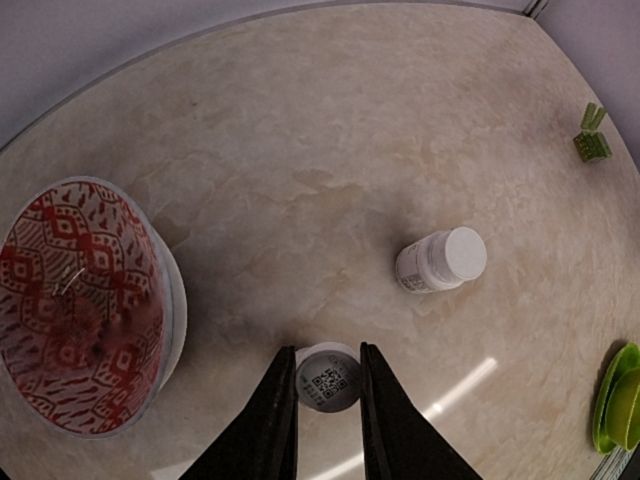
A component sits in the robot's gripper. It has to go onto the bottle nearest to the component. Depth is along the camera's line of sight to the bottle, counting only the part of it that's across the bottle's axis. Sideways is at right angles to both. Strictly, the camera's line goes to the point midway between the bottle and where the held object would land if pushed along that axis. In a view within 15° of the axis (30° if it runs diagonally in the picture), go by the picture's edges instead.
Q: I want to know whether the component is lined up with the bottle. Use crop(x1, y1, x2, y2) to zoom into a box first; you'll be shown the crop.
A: crop(250, 280, 430, 460)
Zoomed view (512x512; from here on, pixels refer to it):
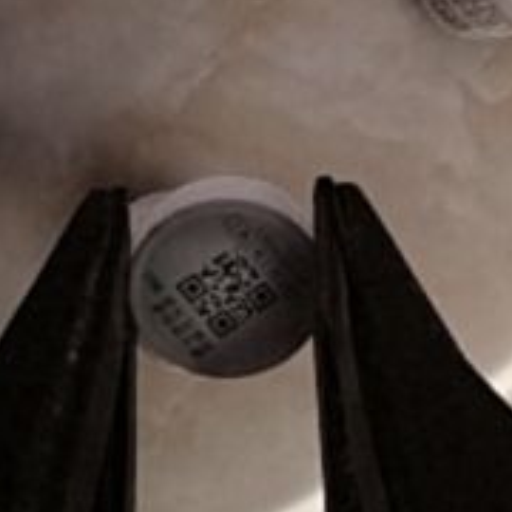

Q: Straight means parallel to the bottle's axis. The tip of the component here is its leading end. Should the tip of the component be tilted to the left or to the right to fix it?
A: The tip should be tilted to the left.

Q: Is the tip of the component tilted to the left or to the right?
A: The tip is tilted to the right.

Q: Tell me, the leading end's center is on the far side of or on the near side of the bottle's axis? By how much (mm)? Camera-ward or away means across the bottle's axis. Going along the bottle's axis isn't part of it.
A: near side, 10.4 mm

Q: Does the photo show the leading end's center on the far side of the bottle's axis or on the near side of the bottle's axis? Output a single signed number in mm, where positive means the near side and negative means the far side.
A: 10.4
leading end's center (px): (228, 265)
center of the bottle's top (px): (200, 313)
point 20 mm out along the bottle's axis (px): (220, 351)
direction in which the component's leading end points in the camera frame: [0.05, 0.15, 0.99]
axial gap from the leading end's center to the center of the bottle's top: 19.5 mm
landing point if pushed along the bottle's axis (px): (207, 239)
